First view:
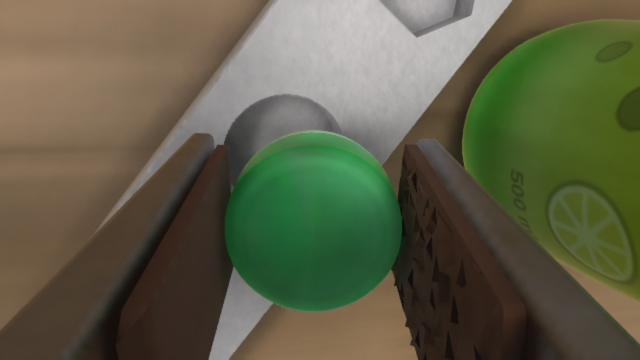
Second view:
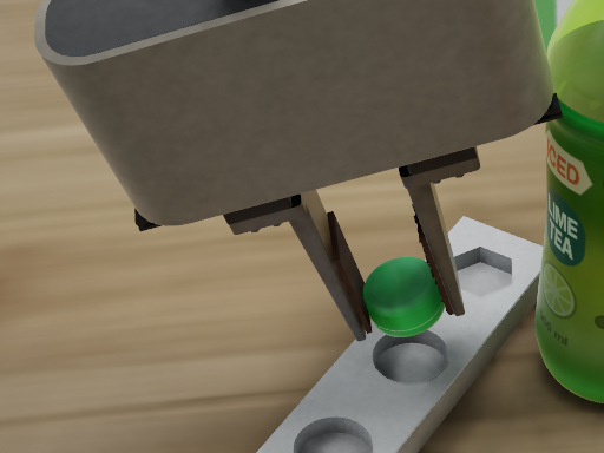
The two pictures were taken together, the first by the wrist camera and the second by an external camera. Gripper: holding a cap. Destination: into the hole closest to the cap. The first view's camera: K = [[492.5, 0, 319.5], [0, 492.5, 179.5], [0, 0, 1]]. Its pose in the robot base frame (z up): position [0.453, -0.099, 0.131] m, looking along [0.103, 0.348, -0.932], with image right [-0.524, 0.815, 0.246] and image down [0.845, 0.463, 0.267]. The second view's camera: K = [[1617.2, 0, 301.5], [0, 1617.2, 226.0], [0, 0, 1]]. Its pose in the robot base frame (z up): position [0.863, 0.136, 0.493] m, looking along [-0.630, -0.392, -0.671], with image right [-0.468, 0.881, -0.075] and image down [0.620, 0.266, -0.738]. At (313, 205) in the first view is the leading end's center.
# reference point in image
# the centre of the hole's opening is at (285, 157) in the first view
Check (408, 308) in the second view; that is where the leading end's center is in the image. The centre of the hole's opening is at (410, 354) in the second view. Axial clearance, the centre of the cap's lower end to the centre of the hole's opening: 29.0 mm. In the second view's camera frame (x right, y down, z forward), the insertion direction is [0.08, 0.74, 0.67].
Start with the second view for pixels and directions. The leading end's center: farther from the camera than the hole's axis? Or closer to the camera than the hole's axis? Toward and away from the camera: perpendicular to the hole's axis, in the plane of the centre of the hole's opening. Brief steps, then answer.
The second view: leading end at (408, 308), hole at (410, 354)
The first view: leading end at (313, 205), hole at (285, 157)
Let g be the gap along the axis, d the offset away from the second view's camera, and s the offset to the right in the second view
s ≈ 0.2 mm
In the second view it looks 17.9 mm out along the axis: 0.68 g + 0.73 d = 17.9
In the first view it looks 10.3 mm out along the axis: 0.29 g - 0.71 d + 0.65 s = 10.3
Solving: g = 29.0 mm, d = -2.5 mm
So: Closer
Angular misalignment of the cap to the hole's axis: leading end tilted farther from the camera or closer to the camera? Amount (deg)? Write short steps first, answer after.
Leading end at (408, 308)
10 mm back along its center line: (402, 291)
If it were straight, that would be at (408, 290)
The difference has a component of 0.6 px closer to the camera
At about 1.83 px/mm, that's 0.6 / 1.83 = 0.3 mm
Its back end leans asin(0.3 / 10) = 2° that way, so its leading end points farther from the camera
So: Farther, 2°
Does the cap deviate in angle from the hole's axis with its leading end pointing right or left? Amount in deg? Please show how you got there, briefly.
Leading end at (408, 308)
10 mm back along its center line: (402, 291)
If it were straight, that would be at (408, 290)
The difference has a component of 6.1 px left
At about 2.61 px/mm, that's 6.1 / 2.61 = 2.3 mm
Its back end leans asin(2.3 / 10) = 13° that way, so its leading end points right
So: Right, 13°
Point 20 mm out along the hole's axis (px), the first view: (303, 179)
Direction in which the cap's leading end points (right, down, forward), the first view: [-0.01, -0.28, 0.96]
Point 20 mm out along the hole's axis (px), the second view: (408, 320)
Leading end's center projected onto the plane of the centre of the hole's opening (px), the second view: (411, 359)
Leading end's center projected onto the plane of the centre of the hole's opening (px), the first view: (285, 168)
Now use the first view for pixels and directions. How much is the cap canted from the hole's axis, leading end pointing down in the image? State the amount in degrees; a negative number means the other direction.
0
